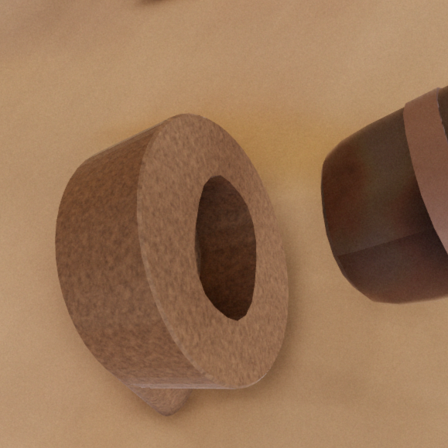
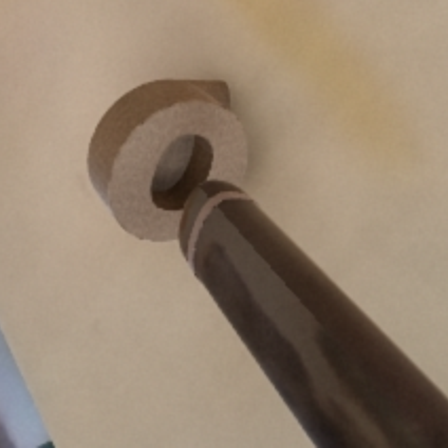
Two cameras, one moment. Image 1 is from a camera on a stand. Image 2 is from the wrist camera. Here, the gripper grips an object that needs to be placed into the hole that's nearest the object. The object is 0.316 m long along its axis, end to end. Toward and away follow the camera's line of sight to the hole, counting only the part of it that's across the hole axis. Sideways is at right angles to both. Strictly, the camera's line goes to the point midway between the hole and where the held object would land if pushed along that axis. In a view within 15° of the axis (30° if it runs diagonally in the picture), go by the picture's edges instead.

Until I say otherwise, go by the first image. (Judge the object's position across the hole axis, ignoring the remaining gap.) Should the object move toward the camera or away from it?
away
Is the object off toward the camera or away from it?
toward
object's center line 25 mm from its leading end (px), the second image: (236, 251)
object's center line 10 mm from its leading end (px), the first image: (412, 204)
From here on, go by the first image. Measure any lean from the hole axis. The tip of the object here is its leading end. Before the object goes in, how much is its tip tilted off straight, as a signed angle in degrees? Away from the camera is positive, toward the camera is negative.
+5.2°
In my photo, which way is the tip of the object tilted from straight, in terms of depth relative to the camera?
Away from the camera
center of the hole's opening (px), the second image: (182, 173)
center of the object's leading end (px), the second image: (206, 216)
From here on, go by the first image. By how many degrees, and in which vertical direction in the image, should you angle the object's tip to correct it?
8.1° up
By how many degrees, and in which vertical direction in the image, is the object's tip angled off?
8.1° down
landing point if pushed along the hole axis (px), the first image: (220, 254)
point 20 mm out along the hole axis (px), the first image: (321, 224)
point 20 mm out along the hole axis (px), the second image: (207, 198)
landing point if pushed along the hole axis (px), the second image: (174, 181)
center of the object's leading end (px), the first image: (350, 226)
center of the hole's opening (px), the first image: (228, 245)
